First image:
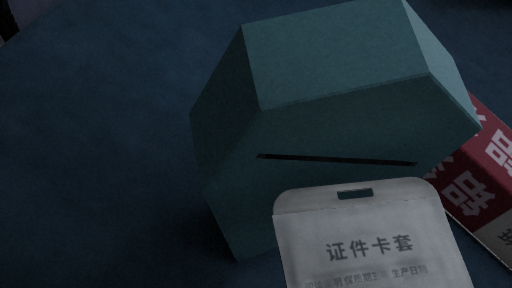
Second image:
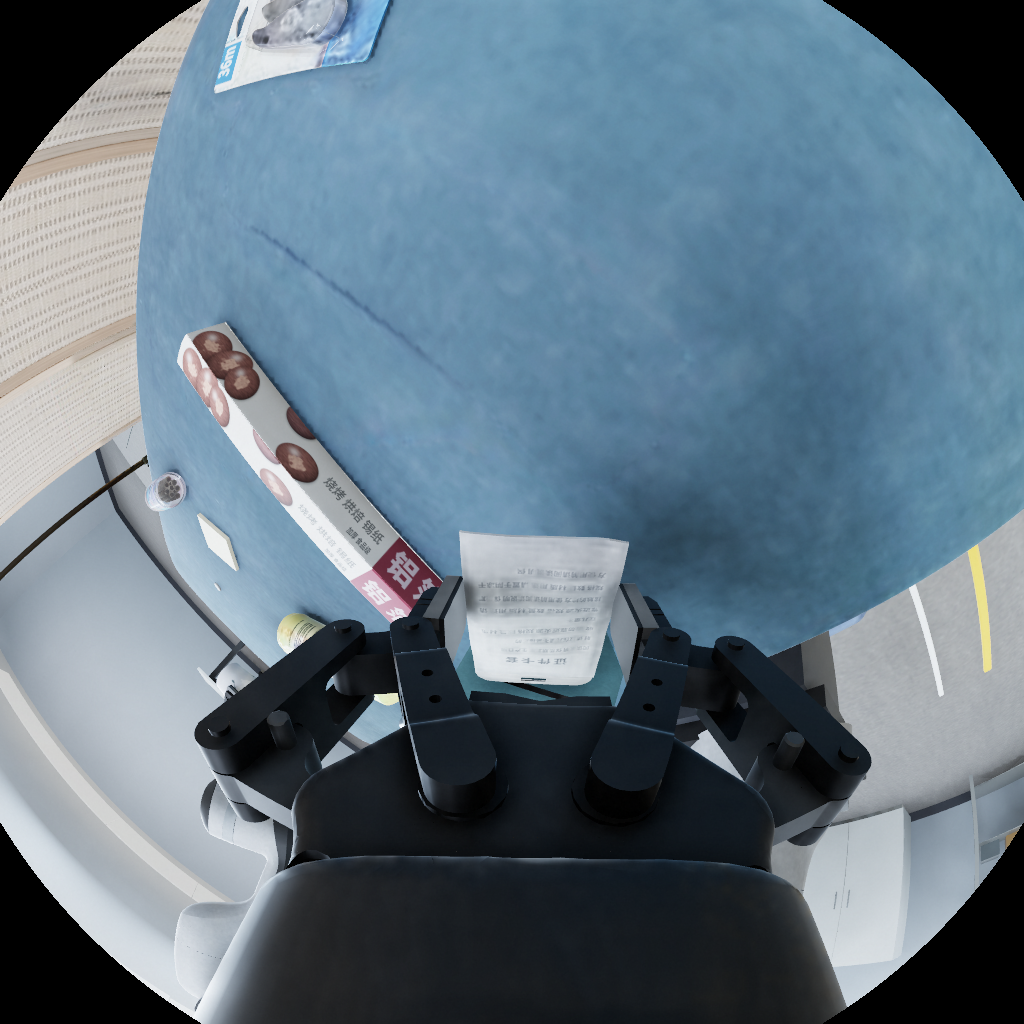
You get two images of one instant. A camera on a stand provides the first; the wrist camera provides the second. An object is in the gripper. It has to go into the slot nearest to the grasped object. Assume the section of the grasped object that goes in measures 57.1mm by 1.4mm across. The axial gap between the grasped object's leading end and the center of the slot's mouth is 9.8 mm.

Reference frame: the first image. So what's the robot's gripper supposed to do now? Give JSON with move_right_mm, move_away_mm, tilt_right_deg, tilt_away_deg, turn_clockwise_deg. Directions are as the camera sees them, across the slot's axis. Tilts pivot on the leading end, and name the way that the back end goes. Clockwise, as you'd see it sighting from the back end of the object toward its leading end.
{"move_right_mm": -0.7, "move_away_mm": 1.8, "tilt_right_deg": 0, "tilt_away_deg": 1, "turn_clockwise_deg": 18}
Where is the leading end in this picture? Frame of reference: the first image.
(351, 182)
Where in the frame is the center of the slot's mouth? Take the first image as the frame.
(342, 160)
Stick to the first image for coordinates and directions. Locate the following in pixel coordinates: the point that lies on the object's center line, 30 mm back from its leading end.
(375, 268)
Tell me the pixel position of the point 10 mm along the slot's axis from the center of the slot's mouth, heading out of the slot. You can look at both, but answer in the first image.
(349, 186)
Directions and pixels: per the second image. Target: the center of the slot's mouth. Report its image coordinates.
(533, 689)
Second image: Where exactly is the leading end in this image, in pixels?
(533, 683)
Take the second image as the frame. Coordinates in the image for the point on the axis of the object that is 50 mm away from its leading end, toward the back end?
(538, 624)
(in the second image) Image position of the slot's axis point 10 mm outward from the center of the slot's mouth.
(533, 679)
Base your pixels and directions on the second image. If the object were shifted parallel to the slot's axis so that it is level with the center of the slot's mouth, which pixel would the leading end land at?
(533, 692)
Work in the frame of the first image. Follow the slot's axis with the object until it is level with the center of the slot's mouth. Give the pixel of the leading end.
(343, 157)
